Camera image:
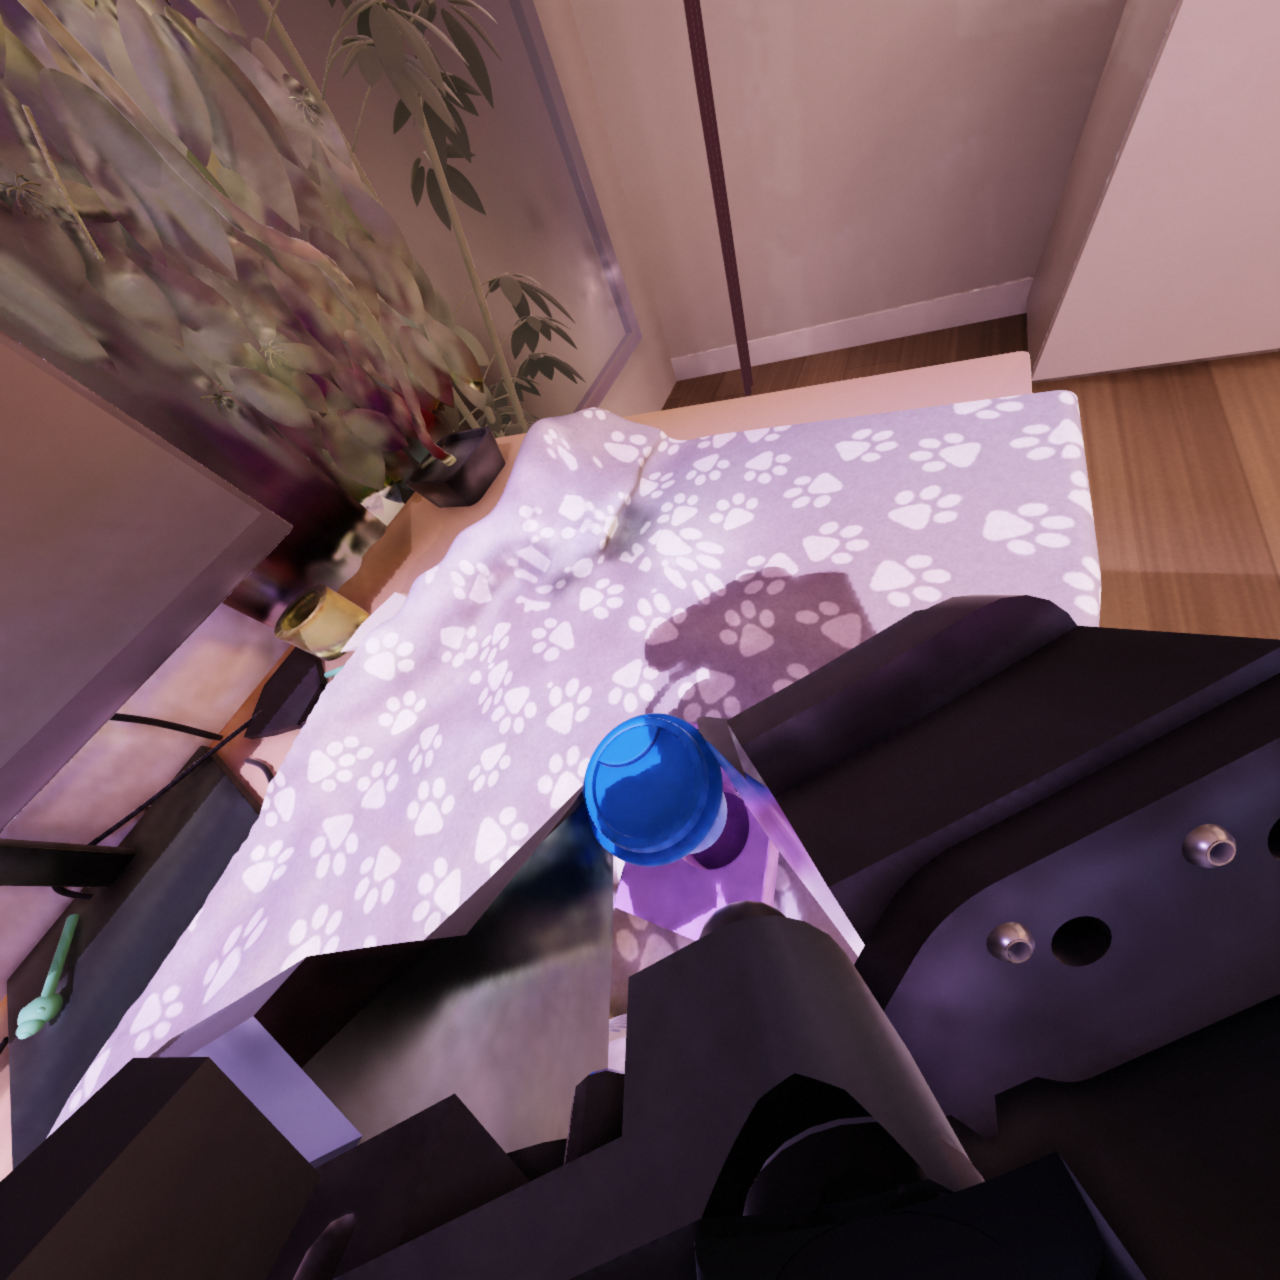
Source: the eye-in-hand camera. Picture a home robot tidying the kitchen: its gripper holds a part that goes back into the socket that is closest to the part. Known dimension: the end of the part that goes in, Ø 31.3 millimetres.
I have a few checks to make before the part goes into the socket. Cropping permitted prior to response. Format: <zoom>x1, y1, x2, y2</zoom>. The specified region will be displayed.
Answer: <zoom>570, 720, 760, 910</zoom>
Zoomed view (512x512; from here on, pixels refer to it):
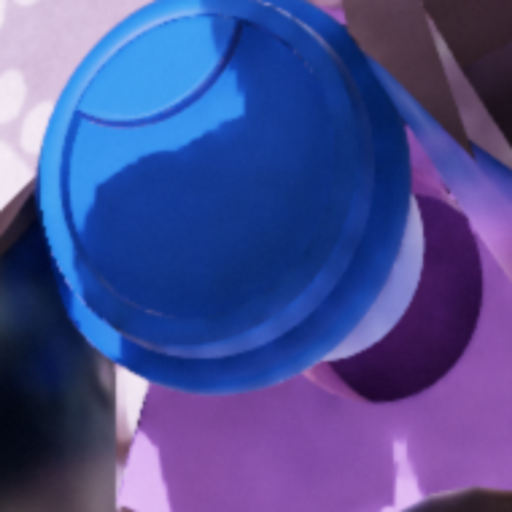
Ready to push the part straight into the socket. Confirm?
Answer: Yes. It's lined up and straight, so guide it straight in.
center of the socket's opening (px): x=366, y=271
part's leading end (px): x=318, y=241
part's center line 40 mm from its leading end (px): x=208, y=166
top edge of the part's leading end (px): x=311, y=132
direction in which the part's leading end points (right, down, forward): [0.36, 0.51, 0.78]
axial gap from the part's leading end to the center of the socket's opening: 25 mm
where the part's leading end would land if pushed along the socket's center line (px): x=364, y=271
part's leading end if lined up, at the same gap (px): x=320, y=241
